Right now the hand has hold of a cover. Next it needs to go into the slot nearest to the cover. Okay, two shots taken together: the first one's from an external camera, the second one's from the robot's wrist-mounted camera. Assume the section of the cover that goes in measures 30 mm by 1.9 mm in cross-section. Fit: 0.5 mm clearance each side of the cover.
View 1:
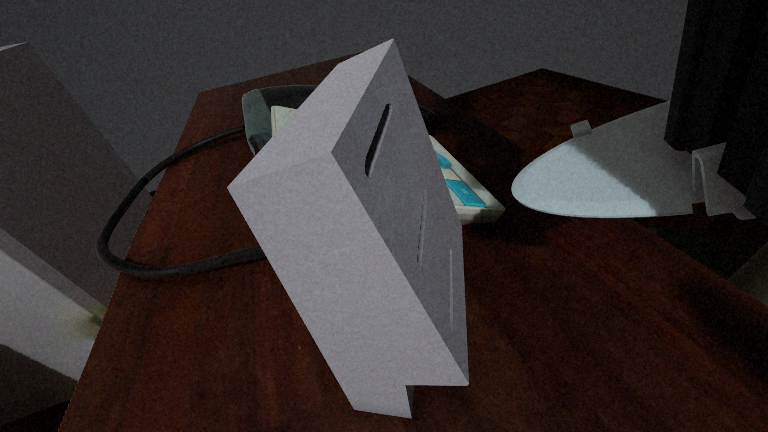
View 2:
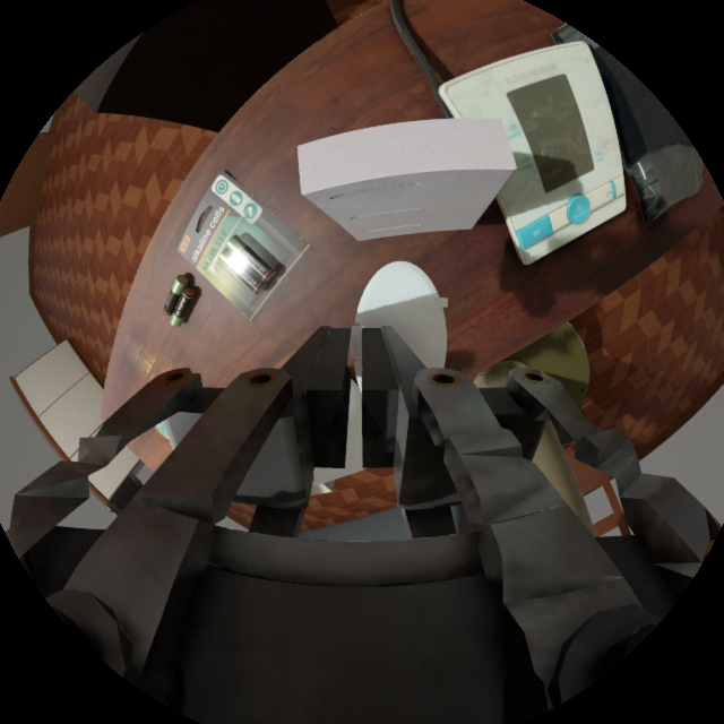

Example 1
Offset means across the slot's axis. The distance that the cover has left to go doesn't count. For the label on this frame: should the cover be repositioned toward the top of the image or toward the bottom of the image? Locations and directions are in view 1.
Bottom

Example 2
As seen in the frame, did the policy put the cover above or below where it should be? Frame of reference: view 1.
Above

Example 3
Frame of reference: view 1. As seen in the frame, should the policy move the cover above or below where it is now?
Below

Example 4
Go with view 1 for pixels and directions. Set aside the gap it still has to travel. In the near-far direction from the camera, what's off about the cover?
It's too far from the camera.

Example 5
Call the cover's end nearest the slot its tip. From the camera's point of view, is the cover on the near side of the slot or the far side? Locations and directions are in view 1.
The far side.

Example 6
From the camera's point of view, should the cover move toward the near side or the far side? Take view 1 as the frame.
Toward the near side.

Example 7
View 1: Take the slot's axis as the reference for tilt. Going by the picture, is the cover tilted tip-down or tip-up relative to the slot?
tip-down

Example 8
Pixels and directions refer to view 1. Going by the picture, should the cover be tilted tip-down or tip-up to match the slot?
tip-up

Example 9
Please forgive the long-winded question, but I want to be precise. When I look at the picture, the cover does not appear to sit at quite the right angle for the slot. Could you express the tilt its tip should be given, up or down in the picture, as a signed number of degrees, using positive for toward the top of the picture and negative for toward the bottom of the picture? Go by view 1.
+2°

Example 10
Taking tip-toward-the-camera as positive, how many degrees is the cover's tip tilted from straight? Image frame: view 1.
-10 degrees

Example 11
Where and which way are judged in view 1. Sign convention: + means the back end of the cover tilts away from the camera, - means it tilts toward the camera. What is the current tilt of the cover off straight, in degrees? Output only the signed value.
-10

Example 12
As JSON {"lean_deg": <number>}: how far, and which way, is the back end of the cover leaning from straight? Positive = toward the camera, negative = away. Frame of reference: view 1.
{"lean_deg": 10}
